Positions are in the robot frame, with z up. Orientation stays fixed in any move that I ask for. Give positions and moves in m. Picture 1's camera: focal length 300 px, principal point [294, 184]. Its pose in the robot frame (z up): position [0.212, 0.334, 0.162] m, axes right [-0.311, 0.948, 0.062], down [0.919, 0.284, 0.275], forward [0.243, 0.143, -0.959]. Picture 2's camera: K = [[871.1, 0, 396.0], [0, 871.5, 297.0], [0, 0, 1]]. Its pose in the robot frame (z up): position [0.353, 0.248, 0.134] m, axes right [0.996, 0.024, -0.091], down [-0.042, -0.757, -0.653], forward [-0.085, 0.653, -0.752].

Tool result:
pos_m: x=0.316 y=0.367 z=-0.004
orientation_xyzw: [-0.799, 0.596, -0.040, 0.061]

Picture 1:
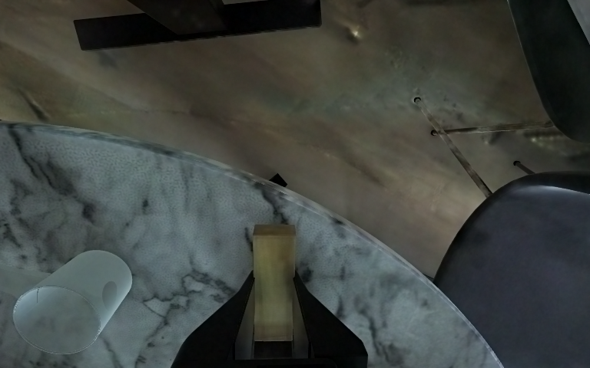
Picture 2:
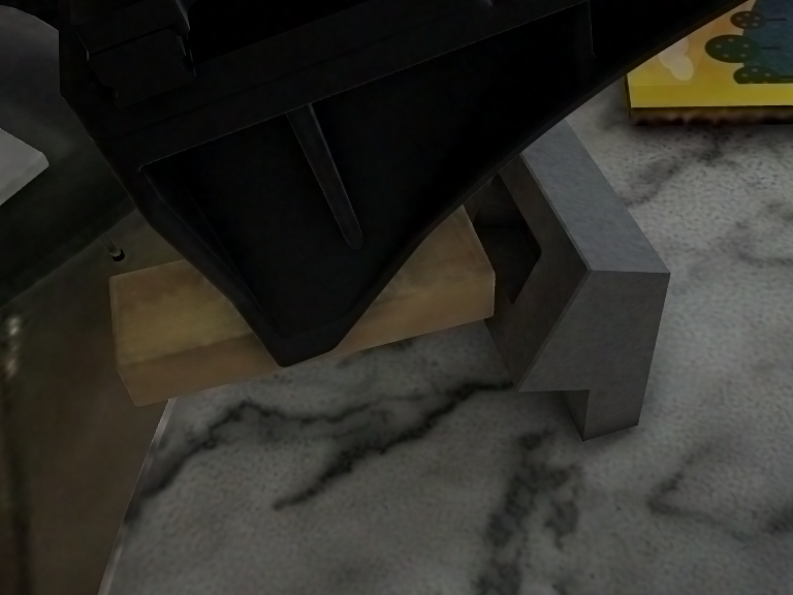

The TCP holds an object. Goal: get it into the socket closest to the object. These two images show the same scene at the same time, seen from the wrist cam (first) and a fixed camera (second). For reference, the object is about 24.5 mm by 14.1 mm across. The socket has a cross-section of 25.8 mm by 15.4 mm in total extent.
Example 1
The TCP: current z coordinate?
-0.004 m
